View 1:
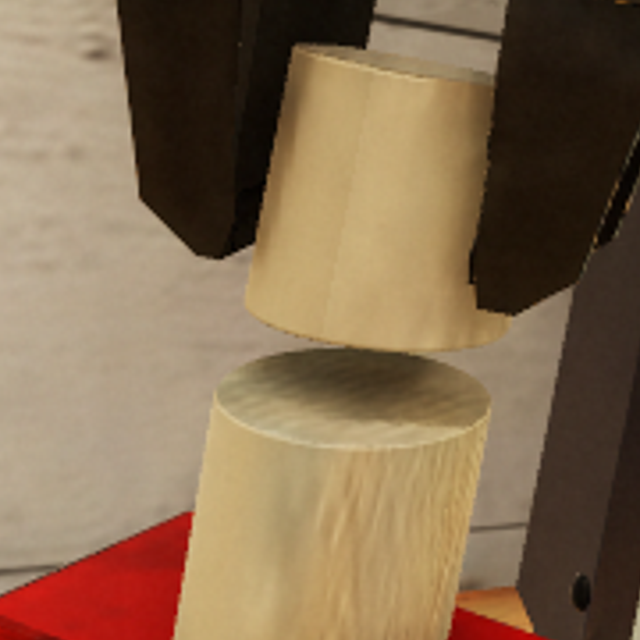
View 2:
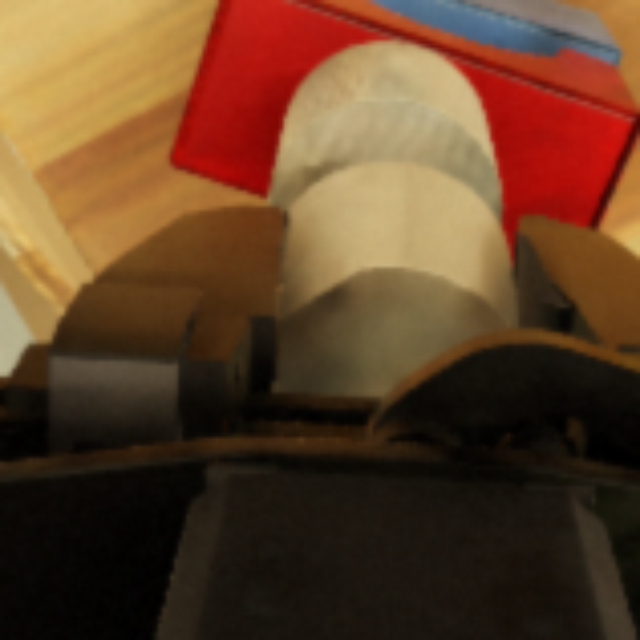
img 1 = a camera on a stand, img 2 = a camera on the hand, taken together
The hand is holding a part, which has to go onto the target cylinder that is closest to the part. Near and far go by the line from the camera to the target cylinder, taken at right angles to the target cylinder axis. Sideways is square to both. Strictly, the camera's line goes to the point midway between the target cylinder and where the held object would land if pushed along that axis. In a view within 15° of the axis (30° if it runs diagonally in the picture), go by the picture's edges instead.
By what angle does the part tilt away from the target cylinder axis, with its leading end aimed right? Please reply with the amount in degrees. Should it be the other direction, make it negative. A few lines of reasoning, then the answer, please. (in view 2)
Leading end at [389, 273]
20 mm back along its center line: [388, 352]
If it were straight, that would be at [390, 343]
The difference has a component of 1.2 px left
At about 9.59 px/mm, that's 1.2 / 9.59 = 0.1 mm
Its back end leans asin(0.1 / 20) = 0° that way
So: 0
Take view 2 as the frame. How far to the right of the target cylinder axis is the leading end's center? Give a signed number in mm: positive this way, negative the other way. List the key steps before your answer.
Leading end at [389, 273], target cylinder at [385, 212]
Gap along the axis ≈ 7.3 mm
Pushed straight on, it lands at [389, 251]
Its miss has a component of 4.0 px right
Scale that way ≈ 8.32 px/mm
Offset = 4.0 / 8.32 = 0.5 mm
So: 0.5
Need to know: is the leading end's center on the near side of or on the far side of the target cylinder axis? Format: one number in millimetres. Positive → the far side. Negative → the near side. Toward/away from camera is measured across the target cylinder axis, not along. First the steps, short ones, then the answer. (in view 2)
View 2: leading end at [389, 273], target cylinder at [385, 212]
View 1: leading end at [383, 315], target cylinder at [361, 390]
Let g be the gap along the axis, d the offset away from view 2's camera, and s the offset to the right in view 2
s ≈ 0.5 mm
In view 2 it looks 7.1 mm out along the axis: 0.33 g + 0.94 d = 7.1
In view 1 it looks 8.6 mm out along the axis: 0.93 g + 0.37 d + 0.1 s = 8.6
Solving: g = 7.2 mm, d = 5.0 mm
So: 5.0
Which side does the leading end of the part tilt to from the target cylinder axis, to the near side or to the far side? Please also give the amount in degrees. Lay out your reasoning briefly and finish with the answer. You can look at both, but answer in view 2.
Leading end at [389, 273]
20 mm back along its center line: [388, 352]
If it were straight, that would be at [390, 343]
The difference has a component of 9.4 px to the far side
At about 8.75 px/mm, that's 9.4 / 8.75 = 1.1 mm
Its back end leans asin(1.1 / 20) = 3° that way, so its leading end points to the near side
So: near side, 3°
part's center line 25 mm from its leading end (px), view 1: [424, 106]
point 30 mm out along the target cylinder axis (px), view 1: [406, 132]
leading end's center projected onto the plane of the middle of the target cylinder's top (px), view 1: [372, 374]
